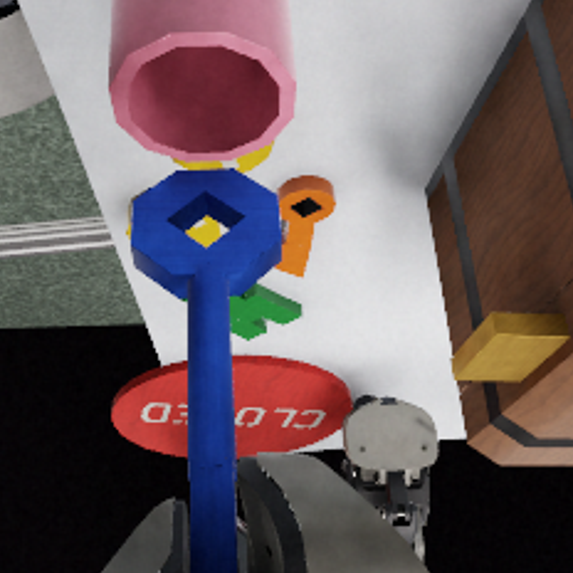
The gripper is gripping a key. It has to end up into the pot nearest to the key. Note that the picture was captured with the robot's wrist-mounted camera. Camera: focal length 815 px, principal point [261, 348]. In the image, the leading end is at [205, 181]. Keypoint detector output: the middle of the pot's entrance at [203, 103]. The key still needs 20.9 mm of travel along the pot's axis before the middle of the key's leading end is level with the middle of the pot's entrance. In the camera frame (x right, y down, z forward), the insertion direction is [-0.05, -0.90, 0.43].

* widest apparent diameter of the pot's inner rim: 155 px
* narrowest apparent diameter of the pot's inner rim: 108 px
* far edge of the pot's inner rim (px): [205, 154]
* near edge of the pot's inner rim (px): [202, 43]
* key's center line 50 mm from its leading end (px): [209, 344]
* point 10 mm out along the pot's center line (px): [204, 135]
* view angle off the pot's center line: 48°
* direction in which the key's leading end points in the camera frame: [-0.06, -0.80, 0.60]
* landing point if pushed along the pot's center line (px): [203, 114]
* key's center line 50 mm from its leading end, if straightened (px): [210, 367]

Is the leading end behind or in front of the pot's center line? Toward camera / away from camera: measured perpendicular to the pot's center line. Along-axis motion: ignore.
behind

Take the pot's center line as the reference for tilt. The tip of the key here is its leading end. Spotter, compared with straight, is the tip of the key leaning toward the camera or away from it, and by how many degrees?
Away from the camera, 11°

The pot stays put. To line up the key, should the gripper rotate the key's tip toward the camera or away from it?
Rotate the tip 11° toward the camera.
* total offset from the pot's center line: 4 mm
